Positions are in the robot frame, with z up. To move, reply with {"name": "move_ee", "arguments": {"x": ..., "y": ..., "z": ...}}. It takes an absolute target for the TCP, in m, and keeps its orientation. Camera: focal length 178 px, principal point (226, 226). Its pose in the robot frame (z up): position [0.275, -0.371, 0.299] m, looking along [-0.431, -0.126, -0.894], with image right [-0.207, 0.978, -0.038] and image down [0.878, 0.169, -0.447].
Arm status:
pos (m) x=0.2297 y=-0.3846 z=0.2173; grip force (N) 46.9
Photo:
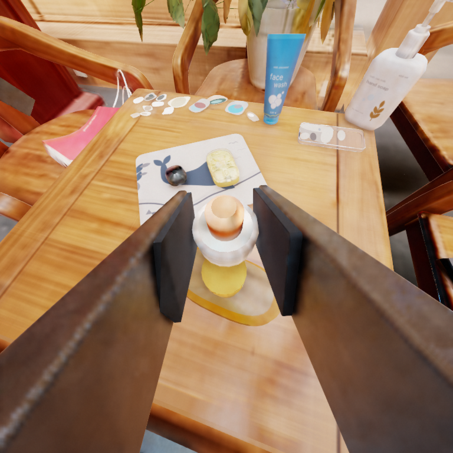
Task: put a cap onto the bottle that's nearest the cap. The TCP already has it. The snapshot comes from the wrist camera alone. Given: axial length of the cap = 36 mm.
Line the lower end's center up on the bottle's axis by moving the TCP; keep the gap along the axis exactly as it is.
{"name": "move_ee", "arguments": {"x": 0.2454, "y": -0.3829, "z": 0.2173}}
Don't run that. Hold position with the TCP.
{"name": "move_ee", "arguments": {"x": 0.2297, "y": -0.3846, "z": 0.2173}}
